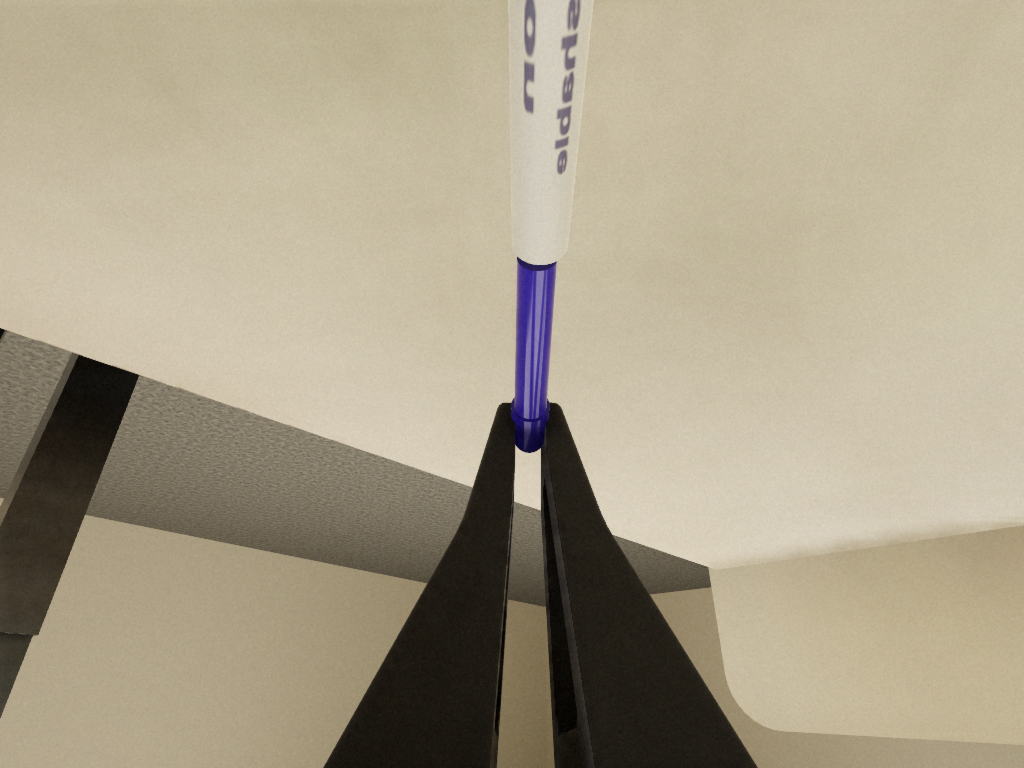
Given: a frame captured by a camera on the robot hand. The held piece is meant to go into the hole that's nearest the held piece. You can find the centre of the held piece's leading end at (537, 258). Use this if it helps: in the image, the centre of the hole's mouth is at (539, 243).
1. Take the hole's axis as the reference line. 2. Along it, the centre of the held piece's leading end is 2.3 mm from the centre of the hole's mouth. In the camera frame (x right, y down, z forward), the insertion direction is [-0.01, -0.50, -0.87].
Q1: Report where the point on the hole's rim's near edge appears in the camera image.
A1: (539, 261)

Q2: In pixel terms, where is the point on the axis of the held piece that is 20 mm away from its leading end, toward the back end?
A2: (533, 349)

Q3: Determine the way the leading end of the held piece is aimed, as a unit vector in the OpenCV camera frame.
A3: [0.00, -0.63, -0.77]

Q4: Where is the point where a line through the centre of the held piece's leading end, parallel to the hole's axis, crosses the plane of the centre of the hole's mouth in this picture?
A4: (537, 247)

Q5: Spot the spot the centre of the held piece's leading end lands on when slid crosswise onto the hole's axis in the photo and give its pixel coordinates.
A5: (539, 254)

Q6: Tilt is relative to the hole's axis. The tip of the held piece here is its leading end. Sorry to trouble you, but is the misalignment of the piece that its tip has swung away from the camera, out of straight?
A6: Yes

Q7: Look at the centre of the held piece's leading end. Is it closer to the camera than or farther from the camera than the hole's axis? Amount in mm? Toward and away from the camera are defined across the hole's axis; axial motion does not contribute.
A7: 0.7 mm closer

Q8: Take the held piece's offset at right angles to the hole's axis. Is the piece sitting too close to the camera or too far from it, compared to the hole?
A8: Too close
